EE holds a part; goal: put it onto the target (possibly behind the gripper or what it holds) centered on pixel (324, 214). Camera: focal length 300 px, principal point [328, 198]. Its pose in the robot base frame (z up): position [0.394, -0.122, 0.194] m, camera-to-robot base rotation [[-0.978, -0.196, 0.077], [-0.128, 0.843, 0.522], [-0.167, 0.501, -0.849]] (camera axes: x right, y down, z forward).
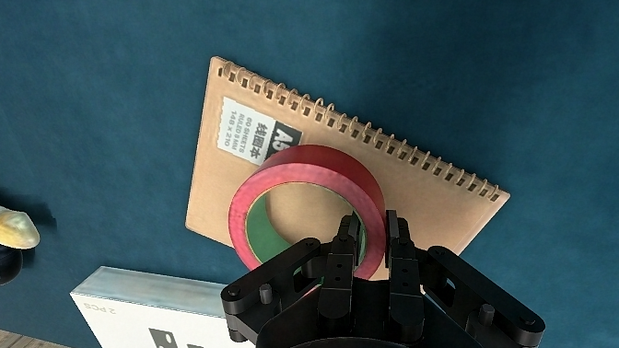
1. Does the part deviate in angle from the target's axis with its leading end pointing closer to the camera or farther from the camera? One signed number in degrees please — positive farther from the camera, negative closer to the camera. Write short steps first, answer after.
Leading end at [315, 211]
30 mm back along its center line: [306, 233]
If it were straight, that would be at [305, 235]
The difference has a component of 1.8 px closer to the camera
At about 1.17 px/mm, that's 1.8 / 1.17 = 1.5 mm
Its tail end leans asin(1.5 / 30) = 3° that way, so its leading end points farther from the camera
=> 3
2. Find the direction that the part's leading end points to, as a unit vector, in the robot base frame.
[0.01, 0.05, -1.00]
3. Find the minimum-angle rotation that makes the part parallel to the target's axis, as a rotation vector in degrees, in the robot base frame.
[-3, 0, 0]
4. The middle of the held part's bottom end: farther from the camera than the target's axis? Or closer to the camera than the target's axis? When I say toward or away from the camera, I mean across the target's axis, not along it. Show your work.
Leading end at [315, 211], target at [324, 214]
Gap along the axis ≈ 4.2 mm
Pushed straight on, it lands at [316, 208]
Its miss has a component of 2.6 px closer to the camera
Scale that way ≈ 1.08 px/mm
Offset = 2.6 / 1.08 = 2.4 mm
=> closer
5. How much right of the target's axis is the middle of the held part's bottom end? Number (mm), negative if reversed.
-7.7
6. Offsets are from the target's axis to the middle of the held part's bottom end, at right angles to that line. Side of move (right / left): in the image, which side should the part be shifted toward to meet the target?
Right
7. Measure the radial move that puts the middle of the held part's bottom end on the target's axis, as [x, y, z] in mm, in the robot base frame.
[-7.2, 3.6, 0.0]
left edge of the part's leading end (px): [249, 188]
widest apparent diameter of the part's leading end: 139 px
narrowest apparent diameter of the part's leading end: 118 px
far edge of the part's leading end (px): [297, 261]
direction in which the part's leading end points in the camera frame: [0.15, -0.46, 0.88]
